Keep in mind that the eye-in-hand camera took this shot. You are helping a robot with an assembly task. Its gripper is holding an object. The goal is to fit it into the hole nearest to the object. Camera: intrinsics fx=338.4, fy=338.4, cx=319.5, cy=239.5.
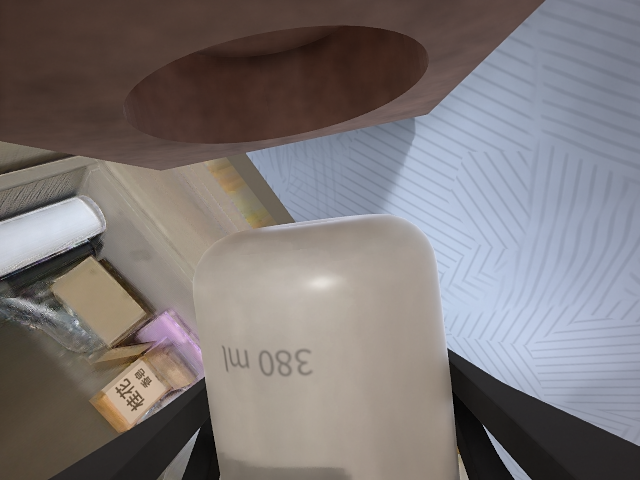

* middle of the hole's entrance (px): [282, 105]
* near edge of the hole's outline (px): [266, 32]
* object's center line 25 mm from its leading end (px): [318, 298]
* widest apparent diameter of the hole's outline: 309 px
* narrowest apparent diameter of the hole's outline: 106 px
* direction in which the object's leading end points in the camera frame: [-0.13, -0.99, -0.09]
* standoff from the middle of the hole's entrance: 35.0 mm
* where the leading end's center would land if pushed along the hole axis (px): [286, 112]
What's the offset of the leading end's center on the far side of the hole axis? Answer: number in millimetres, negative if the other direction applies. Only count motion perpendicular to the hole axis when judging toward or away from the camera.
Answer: 7.8
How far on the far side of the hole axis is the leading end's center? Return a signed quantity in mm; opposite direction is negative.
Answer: 7.8
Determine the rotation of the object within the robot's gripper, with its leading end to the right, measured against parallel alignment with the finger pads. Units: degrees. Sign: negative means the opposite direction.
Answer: -1
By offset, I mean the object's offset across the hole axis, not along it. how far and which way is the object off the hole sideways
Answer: 0.9 mm right
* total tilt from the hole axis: 4 degrees
